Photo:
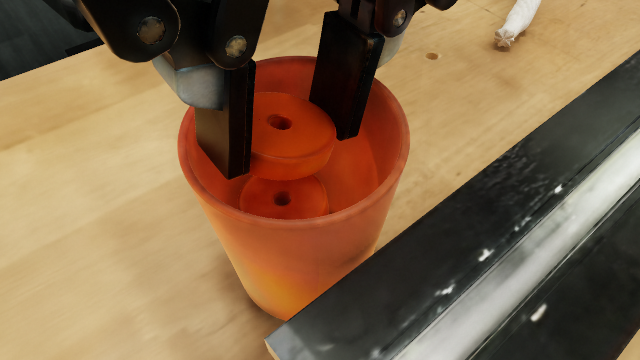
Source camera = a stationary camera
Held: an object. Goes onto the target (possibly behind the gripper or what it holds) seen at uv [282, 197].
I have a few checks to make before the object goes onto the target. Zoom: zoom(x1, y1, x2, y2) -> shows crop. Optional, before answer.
zoom(70, 30, 350, 310)
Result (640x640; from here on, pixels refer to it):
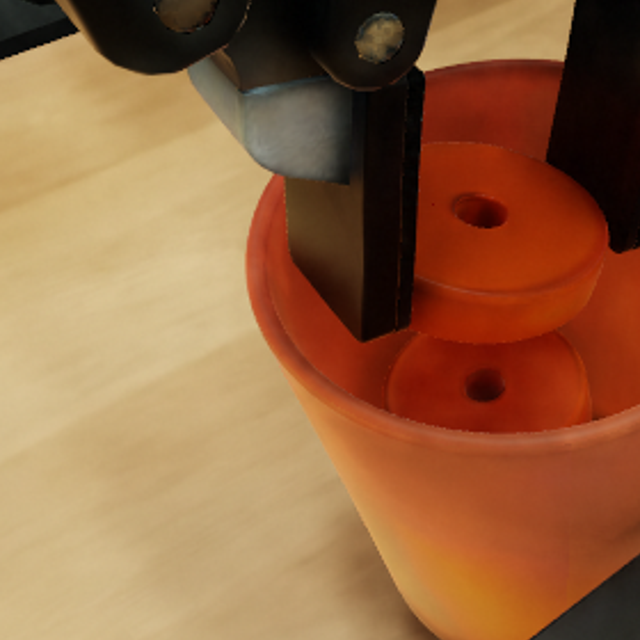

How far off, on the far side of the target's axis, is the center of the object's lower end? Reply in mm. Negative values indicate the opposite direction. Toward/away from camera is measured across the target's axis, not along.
-5.2

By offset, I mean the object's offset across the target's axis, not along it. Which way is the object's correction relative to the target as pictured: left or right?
Right

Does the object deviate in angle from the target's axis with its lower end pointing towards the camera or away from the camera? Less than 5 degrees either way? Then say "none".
towards

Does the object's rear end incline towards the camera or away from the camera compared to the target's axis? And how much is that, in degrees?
away, 8 degrees
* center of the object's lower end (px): [469, 262]
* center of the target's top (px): [484, 383]
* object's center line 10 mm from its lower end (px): [476, 207]
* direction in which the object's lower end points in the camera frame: [-0.17, 0.73, 0.66]
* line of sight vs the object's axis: 52 degrees
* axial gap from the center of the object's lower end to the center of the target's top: 37.0 mm
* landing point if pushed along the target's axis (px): [483, 407]
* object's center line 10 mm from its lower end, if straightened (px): [465, 213]
